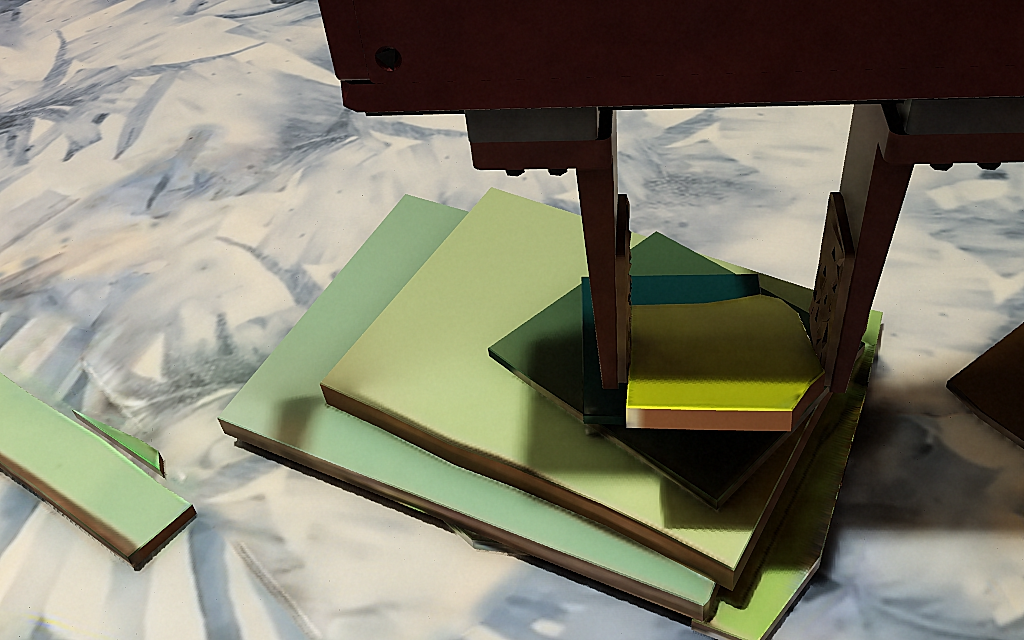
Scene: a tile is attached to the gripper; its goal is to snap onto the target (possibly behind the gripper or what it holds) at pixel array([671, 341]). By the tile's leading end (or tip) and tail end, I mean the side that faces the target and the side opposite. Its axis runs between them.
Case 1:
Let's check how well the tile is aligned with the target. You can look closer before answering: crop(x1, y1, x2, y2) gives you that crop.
crop(380, 60, 960, 640)
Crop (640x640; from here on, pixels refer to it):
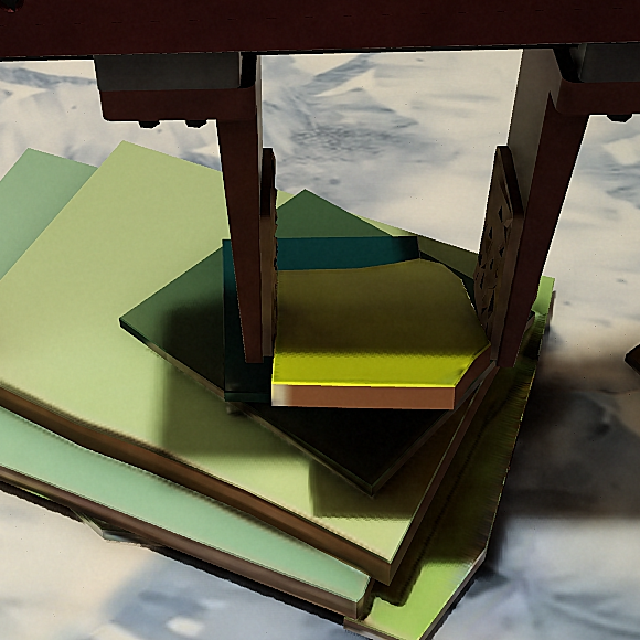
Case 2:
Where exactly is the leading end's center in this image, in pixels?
[375, 333]
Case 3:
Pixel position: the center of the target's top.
[321, 310]
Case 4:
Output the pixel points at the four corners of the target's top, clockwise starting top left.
[222, 237], [419, 234], [440, 397], [210, 396]
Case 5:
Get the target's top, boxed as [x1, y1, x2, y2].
[210, 234, 440, 397]
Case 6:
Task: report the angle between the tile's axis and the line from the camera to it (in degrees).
66°
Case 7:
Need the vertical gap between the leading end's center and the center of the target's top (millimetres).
16.0 mm
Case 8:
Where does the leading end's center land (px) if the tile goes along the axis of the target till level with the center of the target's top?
[372, 382]
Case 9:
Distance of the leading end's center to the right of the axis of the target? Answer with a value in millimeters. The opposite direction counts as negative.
+12.3
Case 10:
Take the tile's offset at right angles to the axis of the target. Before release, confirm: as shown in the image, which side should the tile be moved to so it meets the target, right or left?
Left
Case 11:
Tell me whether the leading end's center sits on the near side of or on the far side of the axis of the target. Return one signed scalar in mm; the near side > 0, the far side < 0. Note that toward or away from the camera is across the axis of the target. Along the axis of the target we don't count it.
+22.8
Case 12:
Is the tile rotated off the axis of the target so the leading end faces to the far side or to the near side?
Near side
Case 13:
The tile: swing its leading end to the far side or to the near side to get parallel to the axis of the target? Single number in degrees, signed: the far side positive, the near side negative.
+22
